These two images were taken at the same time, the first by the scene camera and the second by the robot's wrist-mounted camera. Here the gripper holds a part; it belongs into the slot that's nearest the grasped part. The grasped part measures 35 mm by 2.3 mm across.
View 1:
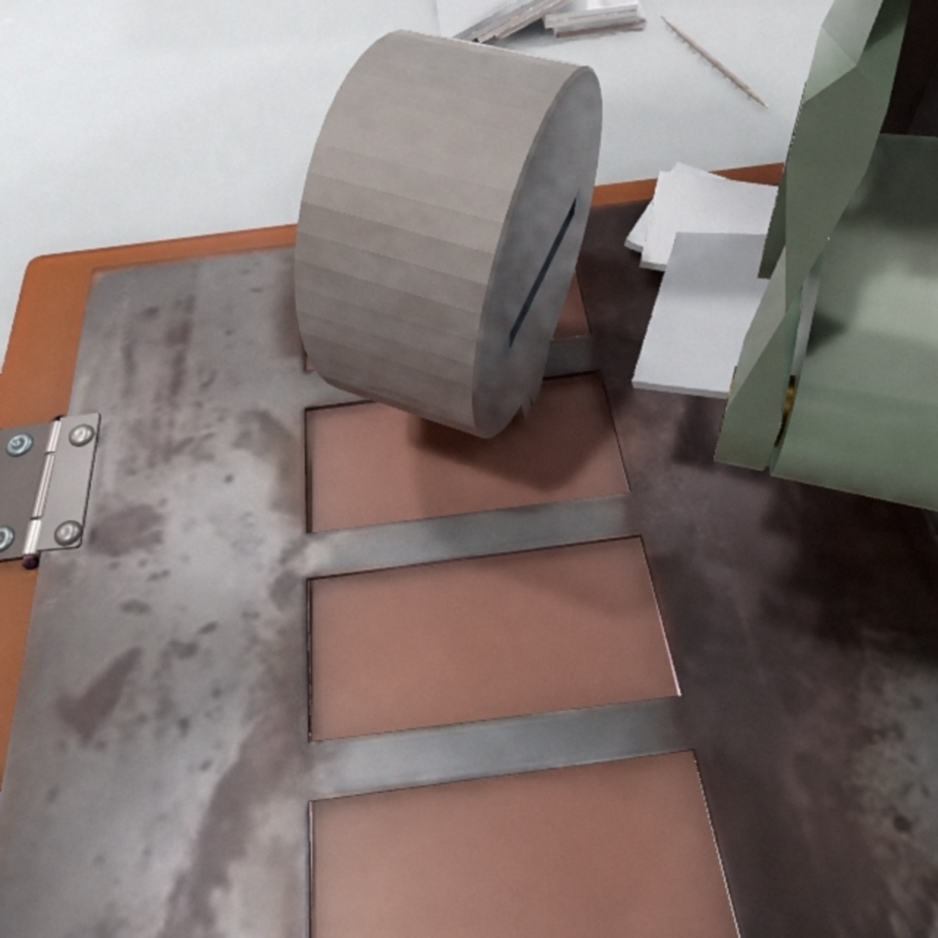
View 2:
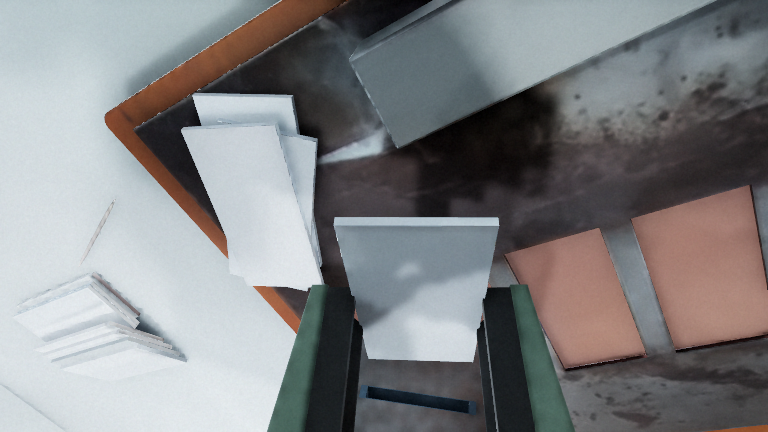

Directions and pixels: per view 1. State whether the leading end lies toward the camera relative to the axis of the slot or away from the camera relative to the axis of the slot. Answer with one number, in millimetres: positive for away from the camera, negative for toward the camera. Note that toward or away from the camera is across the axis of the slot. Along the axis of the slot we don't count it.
1.3
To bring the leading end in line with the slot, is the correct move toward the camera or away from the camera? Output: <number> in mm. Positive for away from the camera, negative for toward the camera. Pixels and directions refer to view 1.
-1.3
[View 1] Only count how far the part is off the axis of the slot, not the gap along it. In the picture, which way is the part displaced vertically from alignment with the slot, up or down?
Down
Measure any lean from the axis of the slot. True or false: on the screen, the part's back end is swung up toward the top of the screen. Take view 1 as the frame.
True
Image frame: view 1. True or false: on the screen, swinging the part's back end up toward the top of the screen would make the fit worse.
True
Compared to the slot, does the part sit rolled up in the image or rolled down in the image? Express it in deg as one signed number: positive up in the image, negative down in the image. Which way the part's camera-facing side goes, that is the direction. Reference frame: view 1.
-6
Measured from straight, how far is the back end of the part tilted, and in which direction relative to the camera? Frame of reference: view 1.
10°, toward the camera
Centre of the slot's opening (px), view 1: (544, 269)
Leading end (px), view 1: (655, 306)
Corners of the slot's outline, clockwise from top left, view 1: (576, 195), (574, 213), (509, 349), (509, 334)
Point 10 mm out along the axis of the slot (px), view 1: (593, 283)
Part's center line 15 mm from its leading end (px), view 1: (738, 312)
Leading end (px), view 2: (420, 357)
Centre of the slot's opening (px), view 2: (417, 399)
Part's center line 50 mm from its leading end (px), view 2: (417, 281)
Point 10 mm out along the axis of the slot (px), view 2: (418, 383)
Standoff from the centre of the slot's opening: 22.6 mm
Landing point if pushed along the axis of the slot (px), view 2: (417, 395)
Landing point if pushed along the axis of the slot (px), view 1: (544, 275)
